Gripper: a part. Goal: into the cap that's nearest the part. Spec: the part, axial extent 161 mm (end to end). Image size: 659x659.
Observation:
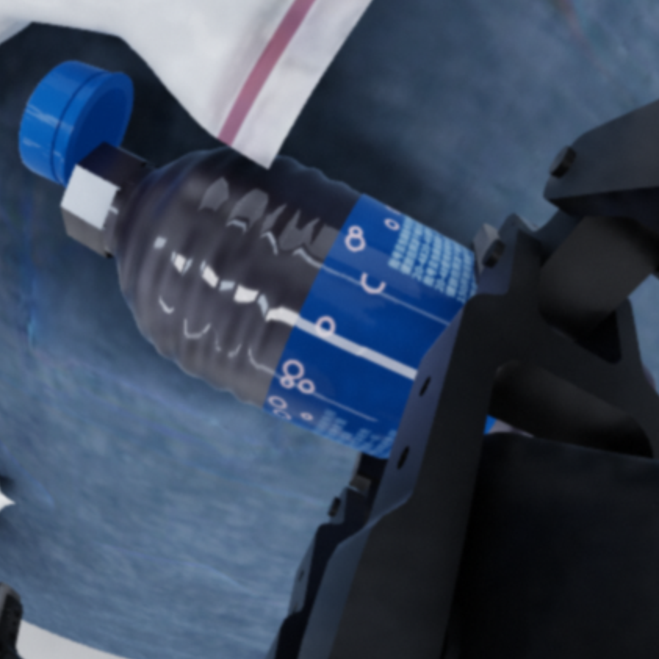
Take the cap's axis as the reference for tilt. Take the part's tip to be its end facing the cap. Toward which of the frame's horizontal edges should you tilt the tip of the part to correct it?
Toward the bottom edge

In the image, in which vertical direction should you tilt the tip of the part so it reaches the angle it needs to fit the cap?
Down

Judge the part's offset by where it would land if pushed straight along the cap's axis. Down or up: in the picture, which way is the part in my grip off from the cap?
down

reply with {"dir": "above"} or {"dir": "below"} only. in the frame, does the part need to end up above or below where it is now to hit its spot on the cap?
{"dir": "above"}

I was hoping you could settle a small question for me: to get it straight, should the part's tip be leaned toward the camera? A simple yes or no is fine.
Yes

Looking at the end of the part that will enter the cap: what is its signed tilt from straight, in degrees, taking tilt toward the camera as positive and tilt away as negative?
-10°

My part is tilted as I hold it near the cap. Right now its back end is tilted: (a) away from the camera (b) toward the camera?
b
